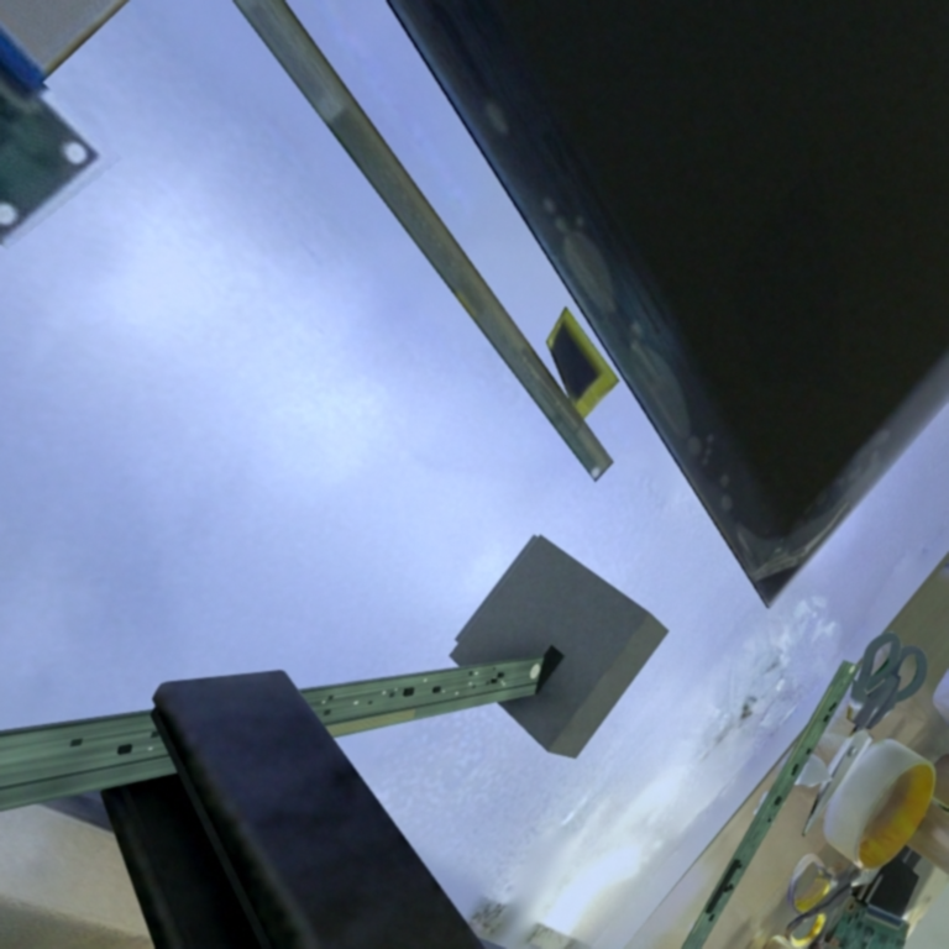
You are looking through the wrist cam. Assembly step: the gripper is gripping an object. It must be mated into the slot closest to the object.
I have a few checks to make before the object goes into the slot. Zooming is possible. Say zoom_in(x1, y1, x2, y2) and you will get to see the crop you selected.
zoom_in(460, 600, 600, 740)
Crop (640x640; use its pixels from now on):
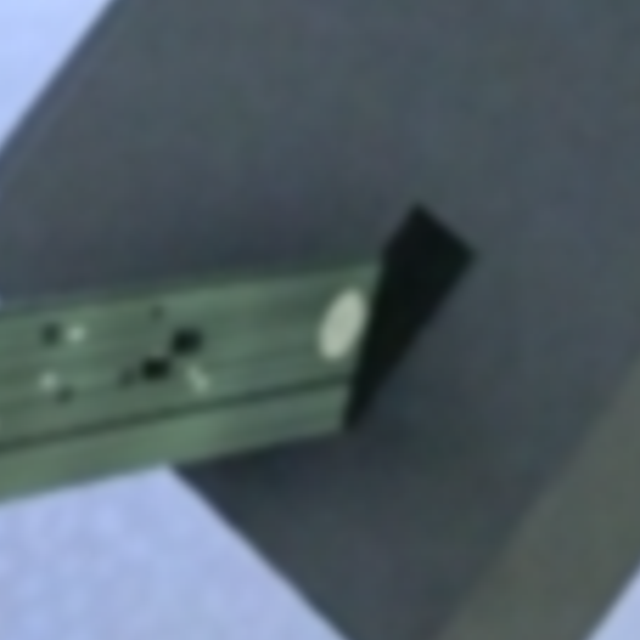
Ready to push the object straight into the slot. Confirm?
No. Tilt the object's rear end 17° up in the image and 2° closer to the camera, pivoting on its leading end. Roll it 16° clockwise, as seen from its rear end. Then slide it straight in.
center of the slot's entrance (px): [374, 326]
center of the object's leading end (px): [355, 339]
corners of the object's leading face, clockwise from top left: [370, 250], [383, 256], [339, 428], [326, 422]
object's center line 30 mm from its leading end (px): [104, 385]
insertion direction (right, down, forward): [0.45, 0.40, 0.80]
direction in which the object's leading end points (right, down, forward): [0.59, 0.13, 0.80]
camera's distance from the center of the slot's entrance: 23.5 cm
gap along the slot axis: 3.8 mm
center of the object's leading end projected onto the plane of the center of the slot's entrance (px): [375, 349]
